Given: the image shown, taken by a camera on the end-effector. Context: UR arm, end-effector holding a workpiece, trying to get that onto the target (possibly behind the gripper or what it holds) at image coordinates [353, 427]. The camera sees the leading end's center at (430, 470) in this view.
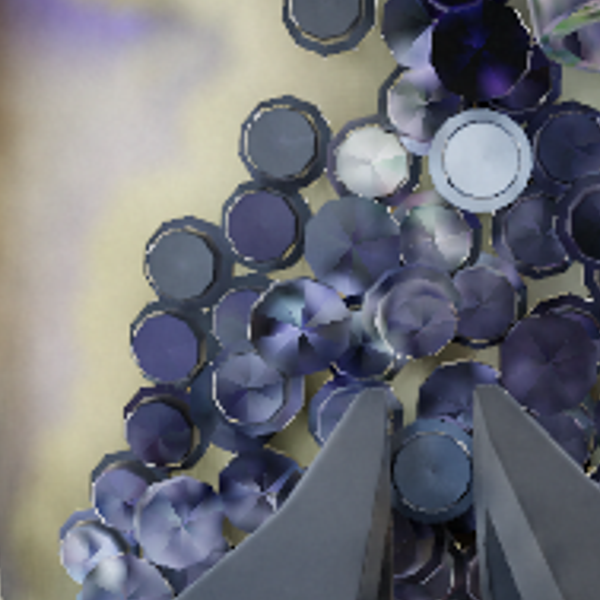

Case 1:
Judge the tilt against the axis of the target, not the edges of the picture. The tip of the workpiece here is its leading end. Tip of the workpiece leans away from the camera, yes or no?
Yes
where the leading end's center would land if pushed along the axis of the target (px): (431, 457)
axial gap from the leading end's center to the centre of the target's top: 6 mm
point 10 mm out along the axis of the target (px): (345, 447)
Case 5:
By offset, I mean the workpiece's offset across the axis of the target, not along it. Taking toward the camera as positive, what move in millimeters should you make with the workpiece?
2 mm
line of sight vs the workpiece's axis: 3°
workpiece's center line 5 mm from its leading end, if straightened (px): (430, 482)
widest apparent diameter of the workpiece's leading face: 107 px
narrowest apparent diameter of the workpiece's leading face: 101 px
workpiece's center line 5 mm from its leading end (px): (432, 471)
